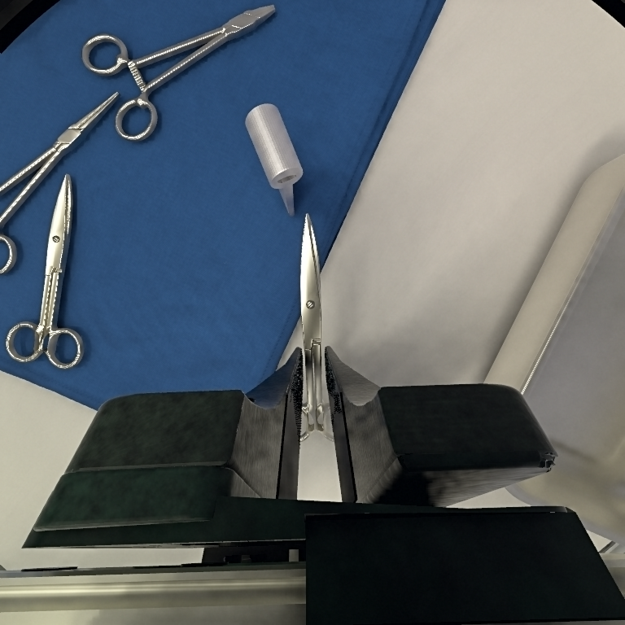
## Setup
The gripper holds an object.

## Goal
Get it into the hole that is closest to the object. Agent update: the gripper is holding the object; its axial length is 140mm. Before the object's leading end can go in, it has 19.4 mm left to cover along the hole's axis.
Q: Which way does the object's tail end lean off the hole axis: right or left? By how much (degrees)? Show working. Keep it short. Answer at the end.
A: Leading end at [307, 213]
50 mm back along its center line: [311, 308]
If it were straight, that would be at [344, 304]
The difference has a component of 33.0 px left
At about 1.87 px/mm, that's 33.0 / 1.87 = 17.6 mm
Its tail end leans asin(17.6 / 50) = 21° that way, so its leading end points right
Answer: Left, 21°
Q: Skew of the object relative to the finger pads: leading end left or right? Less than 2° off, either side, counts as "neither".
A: neither
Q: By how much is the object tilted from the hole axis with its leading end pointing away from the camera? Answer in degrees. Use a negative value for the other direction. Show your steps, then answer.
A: If it were straight, the object would be seen about 73° from end-on
It's seen about 85° from end-on
Its tail end leans 85 - 73 = 12° away from the camera, so its leading end points toward the camera
Answer: -12
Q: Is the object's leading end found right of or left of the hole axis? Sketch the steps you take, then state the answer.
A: Leading end at [307, 213], hole at [286, 178]
Gap along the axis ≈ 19.4 mm
Pushed straight in, it lands at [292, 176]
Its miss has a component of 5.9 px right
Scale that way ≈ 2.01 px/mm
Offset = 5.9 / 2.01 = 2.9 mm
Answer: Right
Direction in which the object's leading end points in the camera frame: [-0.04, -0.96, -0.27]
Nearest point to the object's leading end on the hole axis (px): [301, 215]
